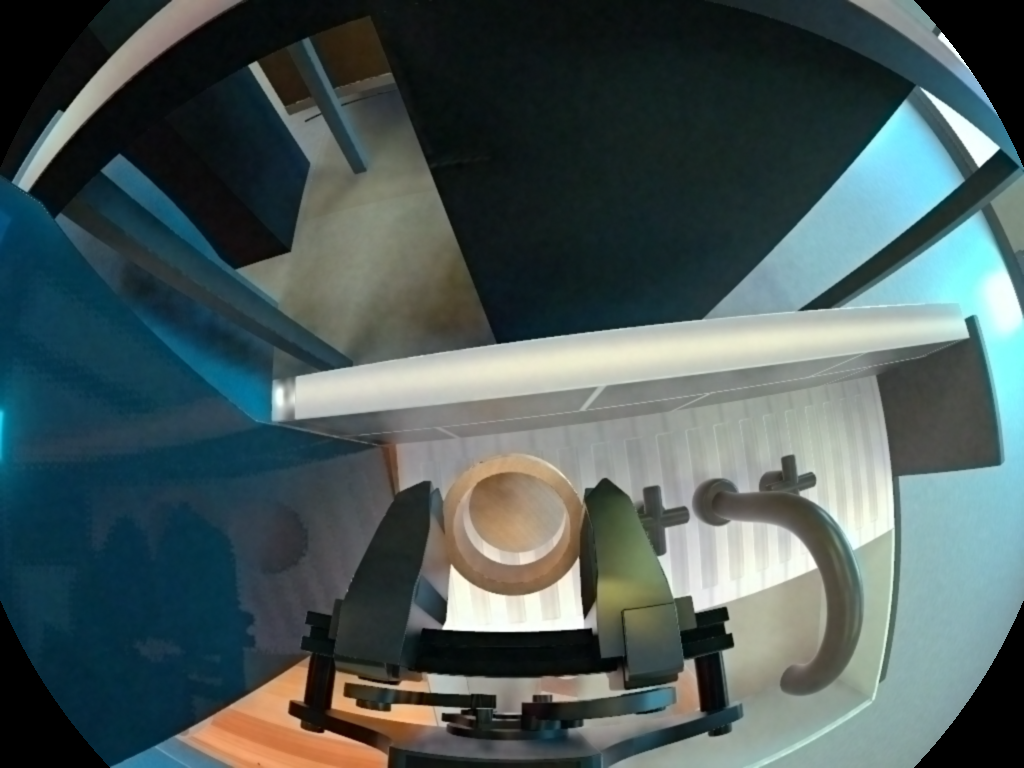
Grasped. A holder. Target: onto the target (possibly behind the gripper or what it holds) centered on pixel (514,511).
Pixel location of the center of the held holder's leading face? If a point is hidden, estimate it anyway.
x=514, y=517

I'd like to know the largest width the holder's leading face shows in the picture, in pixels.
129 px

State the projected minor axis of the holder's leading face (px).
123 px

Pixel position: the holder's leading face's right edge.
x=579, y=516

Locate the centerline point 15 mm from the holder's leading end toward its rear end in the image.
x=511, y=529

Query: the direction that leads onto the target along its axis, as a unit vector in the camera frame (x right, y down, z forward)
[0.04, 0.22, 0.97]

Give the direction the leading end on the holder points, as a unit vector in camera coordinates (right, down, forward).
[0.05, 0.12, 0.99]

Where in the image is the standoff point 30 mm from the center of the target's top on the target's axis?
x=510, y=522

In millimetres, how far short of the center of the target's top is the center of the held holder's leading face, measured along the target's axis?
Unclear from nearly end-on: probably 17 to 34 mm. A side view would help.

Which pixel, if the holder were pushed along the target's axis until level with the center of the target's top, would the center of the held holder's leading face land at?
x=517, y=508

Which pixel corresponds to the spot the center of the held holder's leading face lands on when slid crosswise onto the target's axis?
x=510, y=522

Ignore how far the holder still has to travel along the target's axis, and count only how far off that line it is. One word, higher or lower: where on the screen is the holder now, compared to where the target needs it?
higher

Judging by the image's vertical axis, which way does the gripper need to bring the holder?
Down

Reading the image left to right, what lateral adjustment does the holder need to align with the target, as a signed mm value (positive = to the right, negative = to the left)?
-1 mm

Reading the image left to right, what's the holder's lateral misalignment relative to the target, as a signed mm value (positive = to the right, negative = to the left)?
+1 mm

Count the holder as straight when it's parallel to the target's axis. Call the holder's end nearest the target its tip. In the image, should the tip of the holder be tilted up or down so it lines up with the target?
down

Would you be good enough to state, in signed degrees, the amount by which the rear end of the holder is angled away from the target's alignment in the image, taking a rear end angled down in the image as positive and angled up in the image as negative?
+6°
